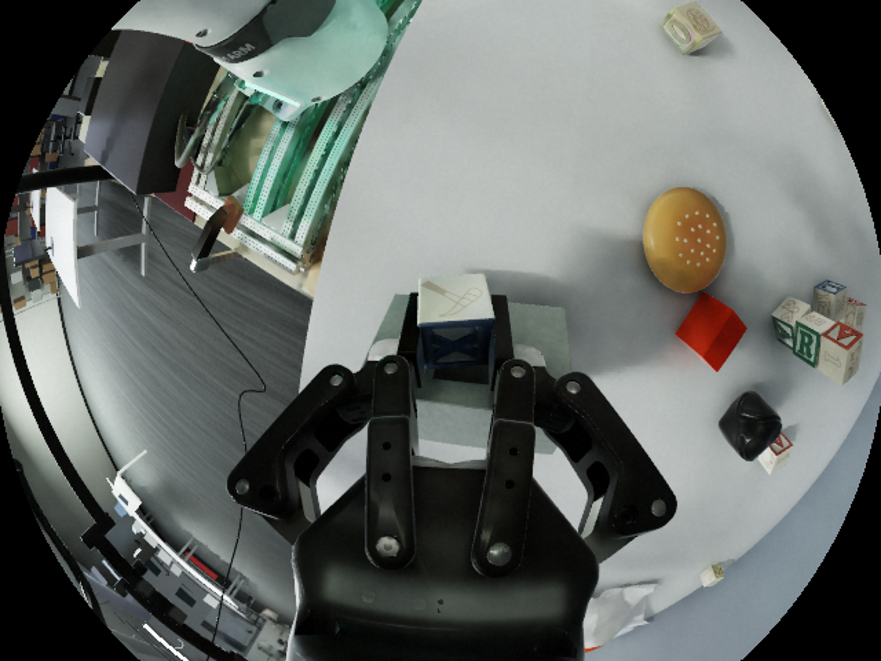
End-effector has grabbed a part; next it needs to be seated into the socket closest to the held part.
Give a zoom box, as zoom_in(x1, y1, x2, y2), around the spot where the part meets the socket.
zoom_in(350, 280, 530, 460)
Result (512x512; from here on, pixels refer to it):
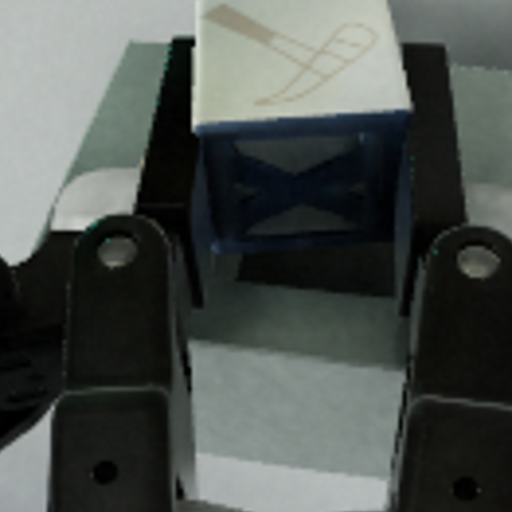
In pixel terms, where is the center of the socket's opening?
(325, 210)
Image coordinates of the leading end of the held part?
(300, 179)
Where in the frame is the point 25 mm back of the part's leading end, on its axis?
(297, 67)
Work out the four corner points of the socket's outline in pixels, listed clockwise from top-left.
(250, 133), (426, 149), (412, 301), (210, 278)
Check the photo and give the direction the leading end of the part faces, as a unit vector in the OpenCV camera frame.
[0.05, 0.69, 0.72]
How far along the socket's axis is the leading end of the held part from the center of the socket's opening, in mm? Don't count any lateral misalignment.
2 mm
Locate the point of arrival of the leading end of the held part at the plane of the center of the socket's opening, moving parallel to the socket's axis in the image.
(301, 187)
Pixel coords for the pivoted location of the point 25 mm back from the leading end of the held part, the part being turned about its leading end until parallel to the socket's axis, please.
(295, 66)
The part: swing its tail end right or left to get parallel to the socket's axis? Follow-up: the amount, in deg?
left, 0.7°
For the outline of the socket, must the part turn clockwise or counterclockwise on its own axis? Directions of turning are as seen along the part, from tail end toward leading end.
clockwise
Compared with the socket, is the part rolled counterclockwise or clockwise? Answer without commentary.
counterclockwise
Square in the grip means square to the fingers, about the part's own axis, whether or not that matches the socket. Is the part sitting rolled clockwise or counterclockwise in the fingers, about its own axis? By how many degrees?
counterclockwise, 6.2°
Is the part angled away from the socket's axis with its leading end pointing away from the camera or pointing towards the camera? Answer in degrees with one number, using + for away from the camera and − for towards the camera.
0.3
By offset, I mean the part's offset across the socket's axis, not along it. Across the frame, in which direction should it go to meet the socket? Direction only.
right
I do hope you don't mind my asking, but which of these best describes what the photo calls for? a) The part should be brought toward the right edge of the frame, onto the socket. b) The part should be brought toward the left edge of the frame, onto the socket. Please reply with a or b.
a
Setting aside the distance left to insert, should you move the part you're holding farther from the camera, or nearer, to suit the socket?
Nearer
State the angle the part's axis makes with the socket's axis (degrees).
0.7°
